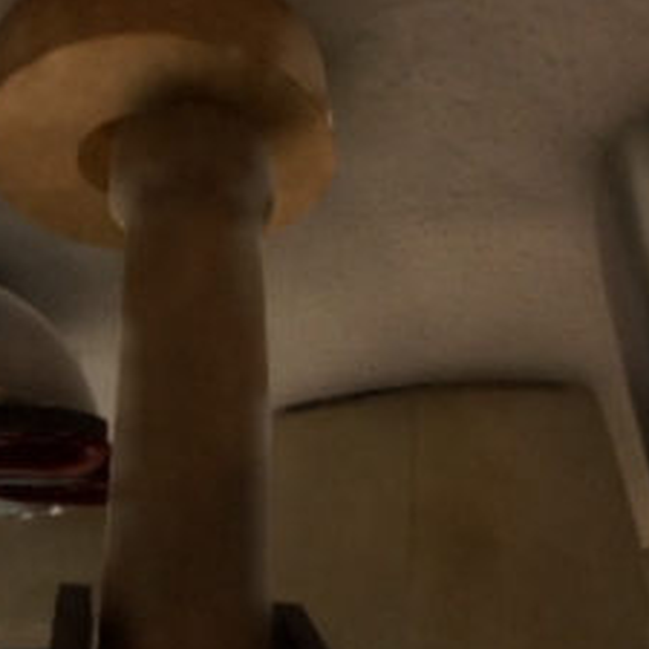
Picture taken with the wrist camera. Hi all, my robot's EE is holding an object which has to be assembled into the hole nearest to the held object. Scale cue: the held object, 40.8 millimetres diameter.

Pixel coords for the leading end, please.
(190, 151)

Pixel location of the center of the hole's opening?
(155, 162)

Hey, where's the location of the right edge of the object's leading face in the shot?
(267, 155)

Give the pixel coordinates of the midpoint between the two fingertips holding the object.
(176, 632)

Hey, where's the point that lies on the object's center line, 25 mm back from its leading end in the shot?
(192, 226)

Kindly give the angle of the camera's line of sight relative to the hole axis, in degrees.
50

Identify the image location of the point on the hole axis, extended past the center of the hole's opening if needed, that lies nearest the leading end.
(155, 177)

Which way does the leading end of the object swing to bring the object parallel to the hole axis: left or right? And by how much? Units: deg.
0°

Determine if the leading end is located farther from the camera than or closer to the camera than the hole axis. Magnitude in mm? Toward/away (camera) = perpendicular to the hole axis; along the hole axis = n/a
11.6 mm closer

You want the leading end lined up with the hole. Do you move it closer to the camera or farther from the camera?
farther

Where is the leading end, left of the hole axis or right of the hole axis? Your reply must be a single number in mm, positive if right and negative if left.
9.1

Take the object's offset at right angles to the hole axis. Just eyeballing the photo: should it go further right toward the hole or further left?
It should go further left.
